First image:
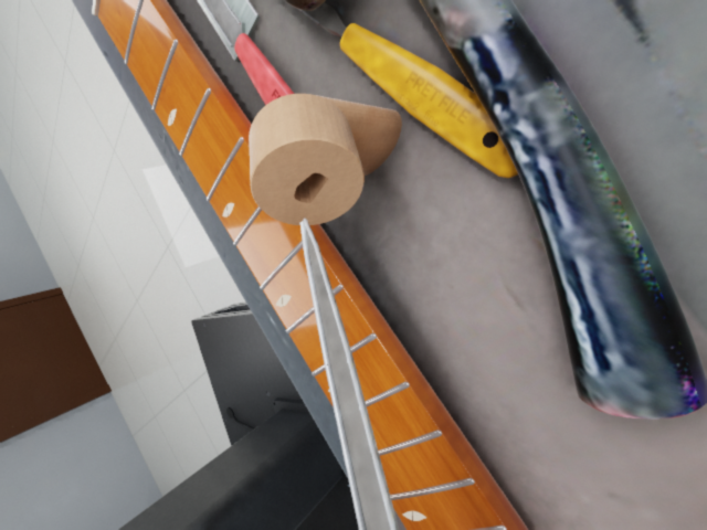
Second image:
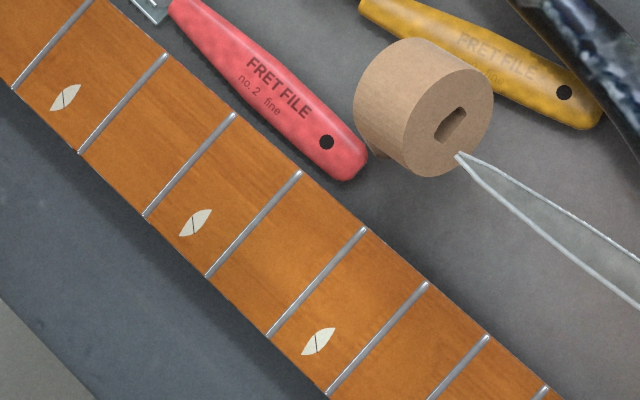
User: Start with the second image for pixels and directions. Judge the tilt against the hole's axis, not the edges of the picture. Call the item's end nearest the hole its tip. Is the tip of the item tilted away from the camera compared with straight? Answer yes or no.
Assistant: no
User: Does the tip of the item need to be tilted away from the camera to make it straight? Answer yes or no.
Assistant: yes
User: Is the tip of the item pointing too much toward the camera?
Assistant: Yes
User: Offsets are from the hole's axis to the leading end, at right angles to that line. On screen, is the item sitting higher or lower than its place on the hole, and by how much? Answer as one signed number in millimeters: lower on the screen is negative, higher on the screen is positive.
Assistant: -5.7 mm
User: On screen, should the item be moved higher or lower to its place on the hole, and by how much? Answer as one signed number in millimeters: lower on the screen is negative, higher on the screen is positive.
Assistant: +5.7 mm
